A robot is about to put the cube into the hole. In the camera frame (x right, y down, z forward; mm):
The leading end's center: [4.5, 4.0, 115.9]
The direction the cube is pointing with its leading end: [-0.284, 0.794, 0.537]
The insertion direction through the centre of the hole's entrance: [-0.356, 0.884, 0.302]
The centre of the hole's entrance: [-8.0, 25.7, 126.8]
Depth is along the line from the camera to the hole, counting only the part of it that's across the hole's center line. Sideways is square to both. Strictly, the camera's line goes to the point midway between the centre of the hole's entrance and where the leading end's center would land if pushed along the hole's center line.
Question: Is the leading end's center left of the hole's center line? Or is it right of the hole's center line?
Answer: right
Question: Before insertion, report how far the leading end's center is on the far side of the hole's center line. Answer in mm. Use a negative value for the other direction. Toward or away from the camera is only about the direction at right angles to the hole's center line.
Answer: -3
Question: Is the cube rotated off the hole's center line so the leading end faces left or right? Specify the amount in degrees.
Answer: right, 1 deg
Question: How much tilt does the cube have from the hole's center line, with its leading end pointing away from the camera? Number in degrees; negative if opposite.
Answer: 15
